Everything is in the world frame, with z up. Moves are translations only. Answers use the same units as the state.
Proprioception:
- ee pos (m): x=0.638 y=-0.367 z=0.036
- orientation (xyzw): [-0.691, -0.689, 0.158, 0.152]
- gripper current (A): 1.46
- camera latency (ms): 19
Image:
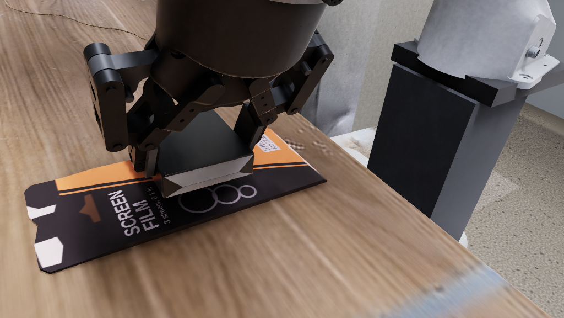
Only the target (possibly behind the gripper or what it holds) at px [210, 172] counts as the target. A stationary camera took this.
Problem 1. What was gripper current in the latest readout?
1.46 A
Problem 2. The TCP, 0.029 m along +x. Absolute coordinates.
x=0.667 y=-0.367 z=0.036
